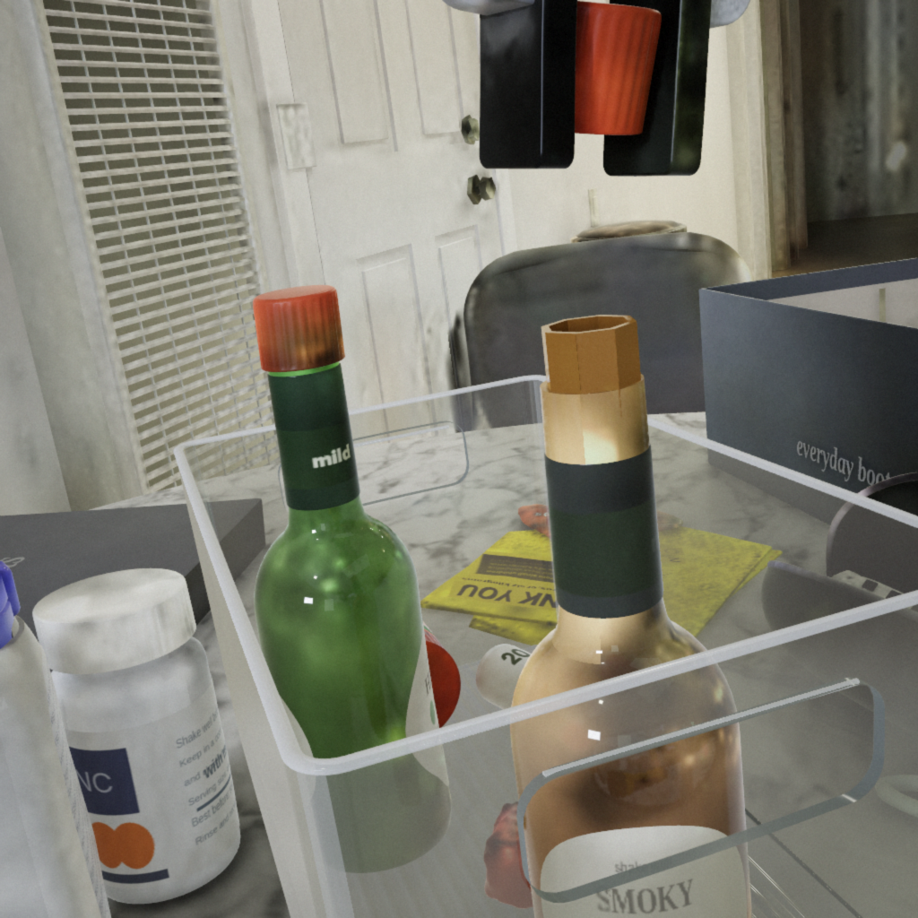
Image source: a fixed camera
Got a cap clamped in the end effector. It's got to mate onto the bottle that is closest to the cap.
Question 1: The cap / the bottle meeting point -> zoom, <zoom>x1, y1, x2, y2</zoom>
<zoom>300, 0, 840, 540</zoom>
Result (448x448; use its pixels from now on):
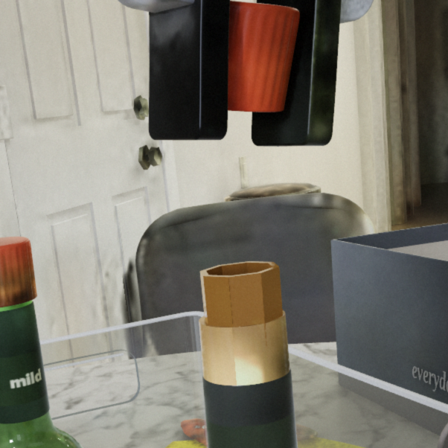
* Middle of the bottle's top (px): [239, 268]
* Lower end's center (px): [231, 106]
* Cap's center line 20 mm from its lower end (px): [240, 10]
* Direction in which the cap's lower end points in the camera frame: [-0.06, 0.93, 0.37]
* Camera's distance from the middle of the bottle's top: 20.8 cm
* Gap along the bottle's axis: 36.2 mm
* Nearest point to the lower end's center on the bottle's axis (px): [225, 107]

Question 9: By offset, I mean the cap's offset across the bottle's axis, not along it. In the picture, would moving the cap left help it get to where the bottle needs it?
Yes

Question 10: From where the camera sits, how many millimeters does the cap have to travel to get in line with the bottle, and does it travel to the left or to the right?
1.4 mm, to the left

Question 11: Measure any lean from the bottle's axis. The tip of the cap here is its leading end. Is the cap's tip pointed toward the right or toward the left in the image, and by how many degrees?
Toward the left, 11°

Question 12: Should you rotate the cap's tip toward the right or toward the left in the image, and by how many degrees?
Toward the right, 11°
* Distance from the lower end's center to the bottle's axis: 2.6 mm
